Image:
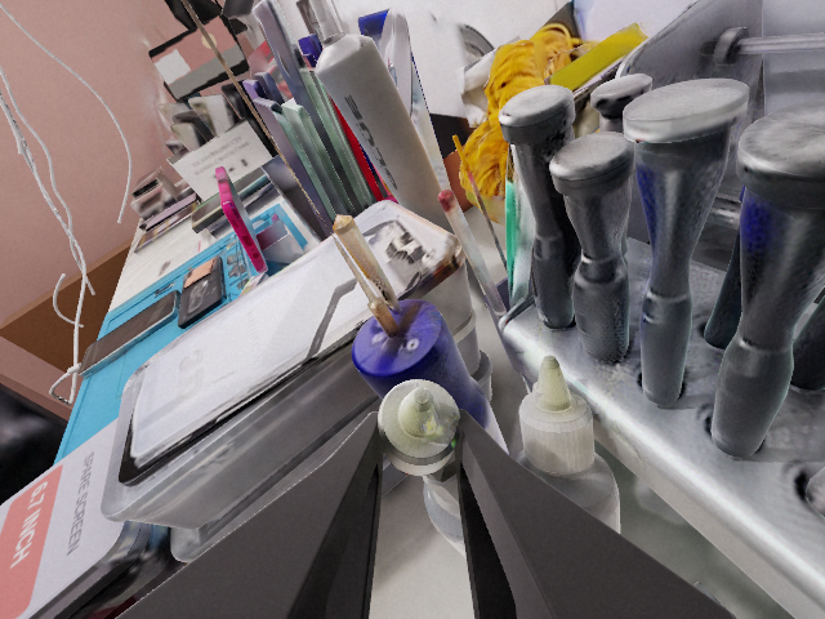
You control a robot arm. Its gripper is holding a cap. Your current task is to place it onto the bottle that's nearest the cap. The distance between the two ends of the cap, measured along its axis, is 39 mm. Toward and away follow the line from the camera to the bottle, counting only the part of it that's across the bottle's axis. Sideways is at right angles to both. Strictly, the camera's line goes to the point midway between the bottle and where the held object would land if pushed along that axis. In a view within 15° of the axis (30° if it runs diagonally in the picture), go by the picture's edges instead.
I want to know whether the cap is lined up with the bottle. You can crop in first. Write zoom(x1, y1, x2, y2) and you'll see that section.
zoom(290, 300, 520, 530)
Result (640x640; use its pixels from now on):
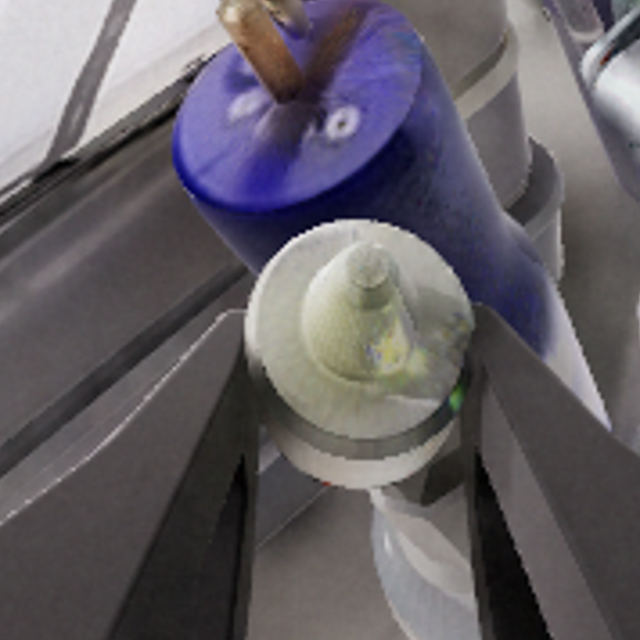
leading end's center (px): (354, 382)
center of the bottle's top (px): (422, 442)
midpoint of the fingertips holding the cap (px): (359, 353)
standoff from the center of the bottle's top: 16.0 mm
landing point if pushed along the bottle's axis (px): (406, 441)
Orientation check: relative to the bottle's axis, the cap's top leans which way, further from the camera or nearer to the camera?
nearer
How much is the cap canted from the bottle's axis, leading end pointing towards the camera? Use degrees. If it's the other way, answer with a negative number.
-25
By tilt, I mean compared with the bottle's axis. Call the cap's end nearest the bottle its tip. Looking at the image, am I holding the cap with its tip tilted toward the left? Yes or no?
Yes
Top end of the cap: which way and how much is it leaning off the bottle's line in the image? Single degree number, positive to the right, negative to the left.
10°
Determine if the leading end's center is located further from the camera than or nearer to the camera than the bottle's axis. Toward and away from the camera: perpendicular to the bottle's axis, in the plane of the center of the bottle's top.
further
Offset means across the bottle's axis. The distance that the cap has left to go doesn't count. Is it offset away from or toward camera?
Away
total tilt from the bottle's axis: 27°
